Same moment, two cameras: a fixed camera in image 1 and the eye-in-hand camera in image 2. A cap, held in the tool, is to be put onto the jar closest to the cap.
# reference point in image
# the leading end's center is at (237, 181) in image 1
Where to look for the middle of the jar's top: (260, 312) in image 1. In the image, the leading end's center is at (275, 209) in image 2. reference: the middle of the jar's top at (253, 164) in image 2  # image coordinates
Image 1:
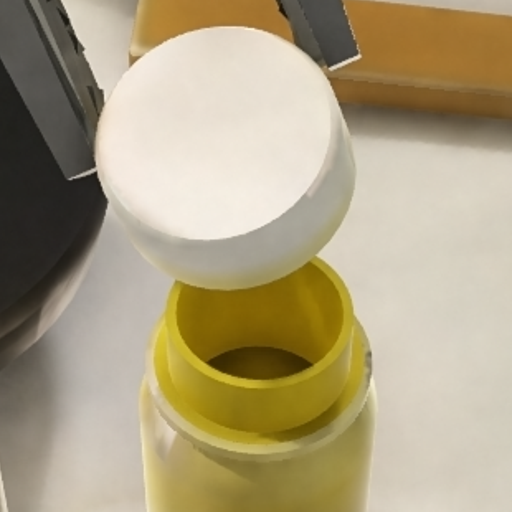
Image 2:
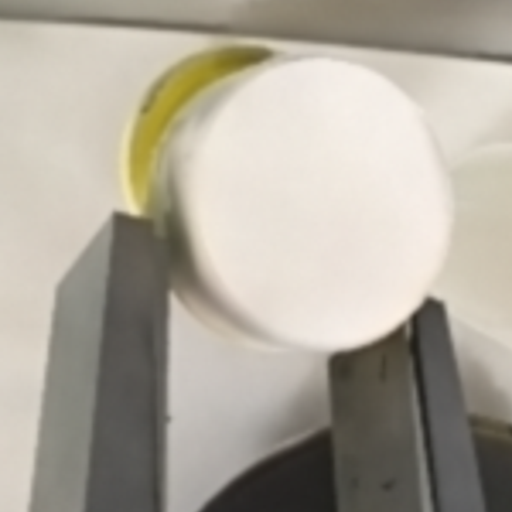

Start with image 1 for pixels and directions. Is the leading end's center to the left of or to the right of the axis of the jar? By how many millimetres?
left, 3 mm

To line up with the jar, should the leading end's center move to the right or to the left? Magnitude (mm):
right, 3 mm

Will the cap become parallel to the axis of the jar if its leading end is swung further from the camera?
no

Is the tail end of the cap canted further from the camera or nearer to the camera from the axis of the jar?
nearer

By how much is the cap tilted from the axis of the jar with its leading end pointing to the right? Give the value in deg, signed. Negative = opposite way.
+11

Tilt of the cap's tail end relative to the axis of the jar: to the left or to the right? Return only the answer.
left

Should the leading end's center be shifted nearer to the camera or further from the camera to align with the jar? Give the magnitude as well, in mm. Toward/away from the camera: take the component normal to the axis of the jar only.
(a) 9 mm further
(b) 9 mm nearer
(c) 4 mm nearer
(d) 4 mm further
c

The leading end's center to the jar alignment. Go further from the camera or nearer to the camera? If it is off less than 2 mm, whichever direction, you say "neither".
nearer

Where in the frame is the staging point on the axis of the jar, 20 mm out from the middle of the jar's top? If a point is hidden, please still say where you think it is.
(261, 216)

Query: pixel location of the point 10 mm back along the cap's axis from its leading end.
(221, 146)

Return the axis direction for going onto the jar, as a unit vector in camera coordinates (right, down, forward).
[-0.07, 0.55, 0.83]

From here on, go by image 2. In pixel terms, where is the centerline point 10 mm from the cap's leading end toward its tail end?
(314, 202)

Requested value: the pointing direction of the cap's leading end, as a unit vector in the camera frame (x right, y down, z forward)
[-0.33, 0.00, 0.94]

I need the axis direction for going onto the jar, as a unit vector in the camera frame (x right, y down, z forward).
[-0.02, -0.13, 0.99]

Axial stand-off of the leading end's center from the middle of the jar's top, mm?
22 mm

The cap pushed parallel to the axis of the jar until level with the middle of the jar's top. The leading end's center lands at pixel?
(258, 201)

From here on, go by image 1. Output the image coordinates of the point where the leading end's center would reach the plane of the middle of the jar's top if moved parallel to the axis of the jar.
(237, 290)

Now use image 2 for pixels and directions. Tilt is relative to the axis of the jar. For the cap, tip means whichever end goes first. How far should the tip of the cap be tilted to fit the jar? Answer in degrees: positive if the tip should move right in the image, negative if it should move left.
+18°

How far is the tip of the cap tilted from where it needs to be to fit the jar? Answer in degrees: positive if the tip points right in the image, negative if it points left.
-18°
